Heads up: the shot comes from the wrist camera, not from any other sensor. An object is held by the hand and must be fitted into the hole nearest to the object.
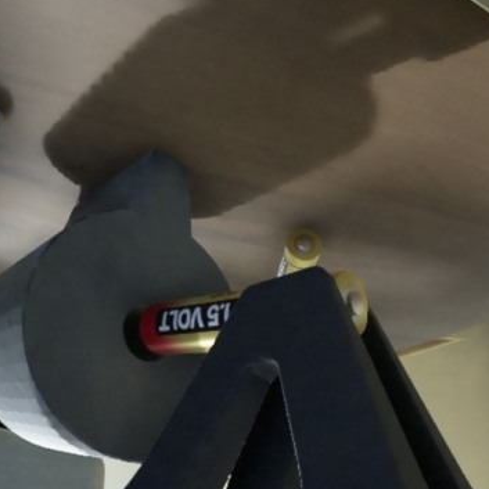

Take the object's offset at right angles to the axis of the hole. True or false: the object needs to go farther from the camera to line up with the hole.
False
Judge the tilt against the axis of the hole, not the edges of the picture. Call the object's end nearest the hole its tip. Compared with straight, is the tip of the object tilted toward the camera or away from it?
The tip is tilted 6° toward the camera.
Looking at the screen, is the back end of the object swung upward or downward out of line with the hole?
downward
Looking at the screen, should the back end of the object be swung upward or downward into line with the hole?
upward
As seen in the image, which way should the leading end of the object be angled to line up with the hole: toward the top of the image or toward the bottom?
bottom
